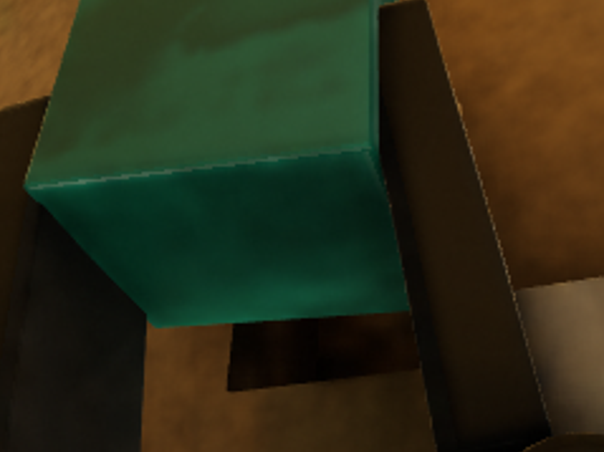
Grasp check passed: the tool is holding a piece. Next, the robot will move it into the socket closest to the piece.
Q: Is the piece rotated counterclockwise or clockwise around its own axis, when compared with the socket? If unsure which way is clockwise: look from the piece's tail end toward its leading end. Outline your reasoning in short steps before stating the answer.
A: Across its leading end, its midline runs from [172, 213] to [431, 186]
Matched to the socket, that would run from [174, 206] to [431, 193]
So it's rolled about 3° counterclockwise
Answer: Counterclockwise
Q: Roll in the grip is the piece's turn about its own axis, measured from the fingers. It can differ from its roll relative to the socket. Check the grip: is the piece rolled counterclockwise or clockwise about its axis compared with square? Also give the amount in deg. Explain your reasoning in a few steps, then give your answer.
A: Across its leading end, its midline runs from [172, 213] to [431, 186]
Square in the fingers, that would run from [171, 229] to [428, 170]
So it's rolled about 8° clockwise
Answer: Clockwise, 8°
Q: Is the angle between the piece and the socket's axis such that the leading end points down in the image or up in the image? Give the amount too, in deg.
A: Down, 16°
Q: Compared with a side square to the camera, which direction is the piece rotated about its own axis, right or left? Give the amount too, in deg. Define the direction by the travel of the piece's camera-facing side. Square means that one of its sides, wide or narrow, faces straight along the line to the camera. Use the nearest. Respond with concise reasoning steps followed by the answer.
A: Across its leading end, its midline runs from [172, 213] to [431, 186]
Square to the camera, that would run from [177, 267] to [413, 135]
So it's rolled about 28° left
Answer: Left, 28°
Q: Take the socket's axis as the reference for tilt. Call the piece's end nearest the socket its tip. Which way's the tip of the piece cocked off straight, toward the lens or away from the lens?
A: Away
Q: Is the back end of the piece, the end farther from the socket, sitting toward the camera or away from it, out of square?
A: Toward the camera
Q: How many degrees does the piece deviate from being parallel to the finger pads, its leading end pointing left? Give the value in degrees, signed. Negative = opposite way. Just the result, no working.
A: 0
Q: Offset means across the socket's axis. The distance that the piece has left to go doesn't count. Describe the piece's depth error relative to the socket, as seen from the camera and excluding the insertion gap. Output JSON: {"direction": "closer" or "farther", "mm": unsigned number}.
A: {"direction": "farther", "mm": 2.7}
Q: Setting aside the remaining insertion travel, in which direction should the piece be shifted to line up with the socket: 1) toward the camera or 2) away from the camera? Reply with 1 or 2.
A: 1
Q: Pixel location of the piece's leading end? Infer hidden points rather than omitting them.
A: [296, 200]
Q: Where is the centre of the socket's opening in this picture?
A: [343, 246]
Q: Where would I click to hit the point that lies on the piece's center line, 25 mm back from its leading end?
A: [216, 53]
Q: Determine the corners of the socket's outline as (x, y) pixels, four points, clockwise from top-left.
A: [251, 163], [460, 100], [473, 362], [225, 393]
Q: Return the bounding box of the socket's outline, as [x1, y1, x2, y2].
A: [225, 100, 473, 393]
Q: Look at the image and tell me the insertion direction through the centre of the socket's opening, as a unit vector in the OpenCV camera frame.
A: [0.61, 0.51, 0.60]
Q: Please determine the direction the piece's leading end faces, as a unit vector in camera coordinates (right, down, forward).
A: [0.30, 0.66, 0.69]
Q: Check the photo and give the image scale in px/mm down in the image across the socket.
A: 9.2
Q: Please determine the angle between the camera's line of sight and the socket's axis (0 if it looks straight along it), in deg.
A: 41°
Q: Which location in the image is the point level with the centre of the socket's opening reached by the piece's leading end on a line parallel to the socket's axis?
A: [334, 225]
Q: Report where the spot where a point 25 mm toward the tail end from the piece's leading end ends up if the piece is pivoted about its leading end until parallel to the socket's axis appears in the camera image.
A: [132, 92]
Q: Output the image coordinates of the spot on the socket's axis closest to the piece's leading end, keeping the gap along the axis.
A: [304, 221]
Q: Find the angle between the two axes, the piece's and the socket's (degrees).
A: 21°
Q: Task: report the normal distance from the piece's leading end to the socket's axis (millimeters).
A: 3.1 mm
